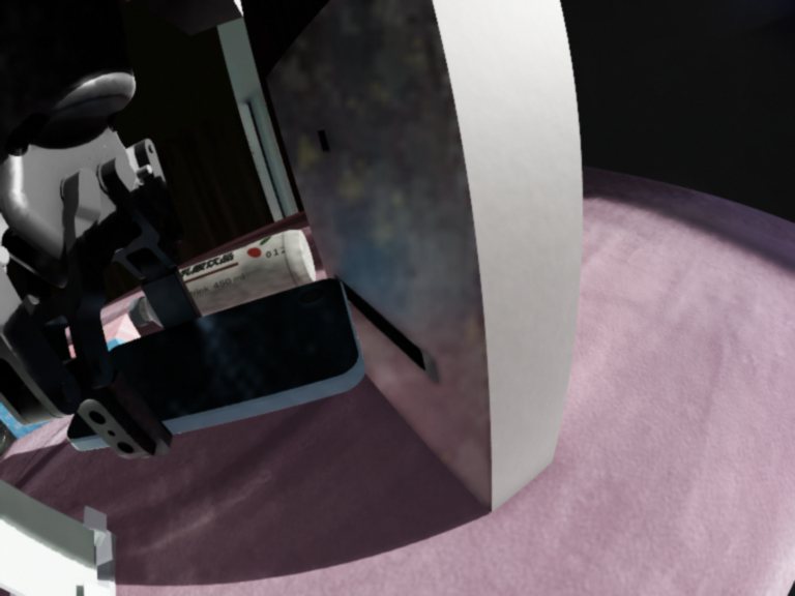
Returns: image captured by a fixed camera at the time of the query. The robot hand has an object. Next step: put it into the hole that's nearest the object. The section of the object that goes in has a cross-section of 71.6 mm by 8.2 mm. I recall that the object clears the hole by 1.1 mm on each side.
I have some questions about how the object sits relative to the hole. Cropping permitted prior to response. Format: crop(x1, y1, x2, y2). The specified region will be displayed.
crop(0, 116, 480, 596)
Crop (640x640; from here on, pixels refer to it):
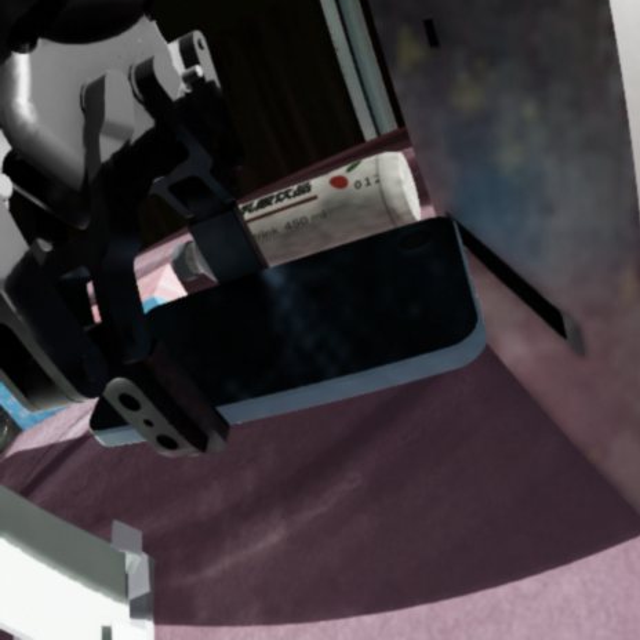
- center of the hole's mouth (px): (499, 269)
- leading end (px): (469, 270)
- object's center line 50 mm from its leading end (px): (322, 314)
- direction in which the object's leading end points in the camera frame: [0.95, -0.28, 0.13]
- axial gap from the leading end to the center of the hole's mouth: 0.82 cm
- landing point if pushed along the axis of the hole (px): (492, 259)

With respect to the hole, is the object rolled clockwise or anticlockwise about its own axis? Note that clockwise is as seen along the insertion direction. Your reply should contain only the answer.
clockwise

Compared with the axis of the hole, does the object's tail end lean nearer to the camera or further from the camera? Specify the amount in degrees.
further, 12 degrees

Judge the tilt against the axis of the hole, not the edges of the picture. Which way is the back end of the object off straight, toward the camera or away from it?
Away from the camera, by 12°.

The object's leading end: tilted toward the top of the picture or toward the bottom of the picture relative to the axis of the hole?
down

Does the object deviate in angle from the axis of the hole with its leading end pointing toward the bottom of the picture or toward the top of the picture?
down
